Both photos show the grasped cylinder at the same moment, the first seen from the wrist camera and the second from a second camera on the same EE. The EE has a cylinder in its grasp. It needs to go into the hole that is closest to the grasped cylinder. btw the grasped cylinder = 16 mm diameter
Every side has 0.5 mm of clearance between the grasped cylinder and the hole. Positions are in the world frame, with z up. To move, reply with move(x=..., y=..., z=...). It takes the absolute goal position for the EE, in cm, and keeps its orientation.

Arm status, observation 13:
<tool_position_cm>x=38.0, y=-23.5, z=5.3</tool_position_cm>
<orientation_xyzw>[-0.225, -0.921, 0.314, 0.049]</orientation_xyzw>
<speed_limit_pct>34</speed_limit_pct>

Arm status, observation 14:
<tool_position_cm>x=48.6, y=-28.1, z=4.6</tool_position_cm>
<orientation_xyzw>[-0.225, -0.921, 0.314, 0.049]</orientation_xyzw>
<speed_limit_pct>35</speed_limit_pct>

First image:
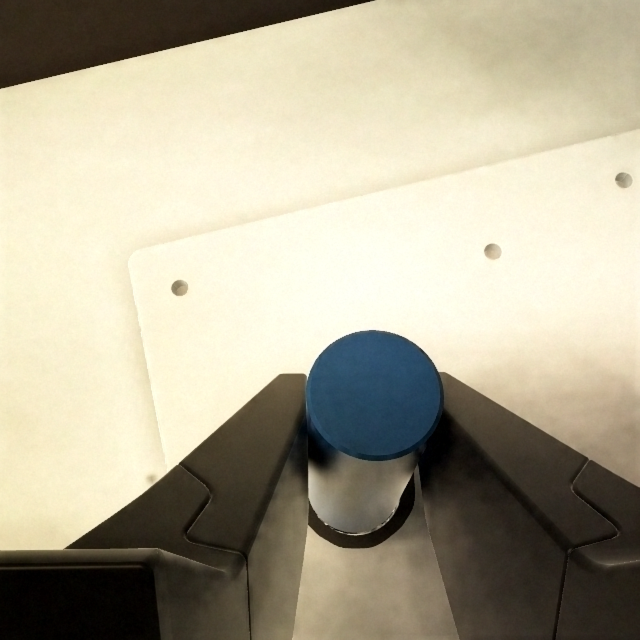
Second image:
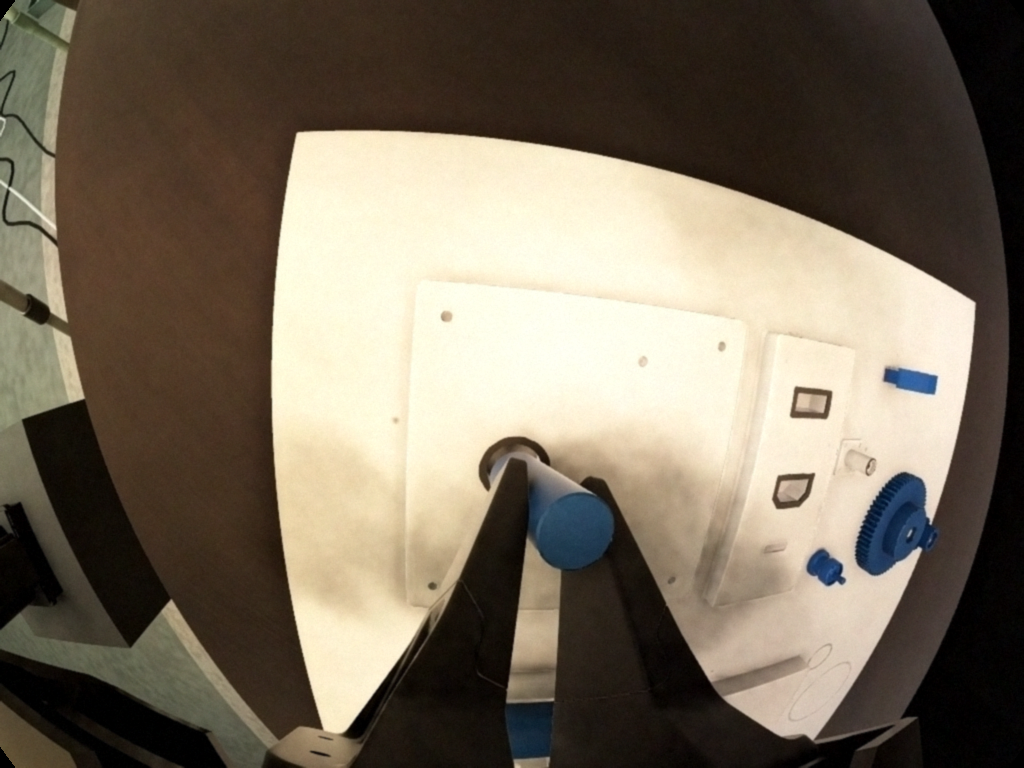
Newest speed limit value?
35%

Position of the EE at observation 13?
x=38.0, y=-23.5, z=5.3

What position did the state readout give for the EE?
x=48.6, y=-28.1, z=4.6
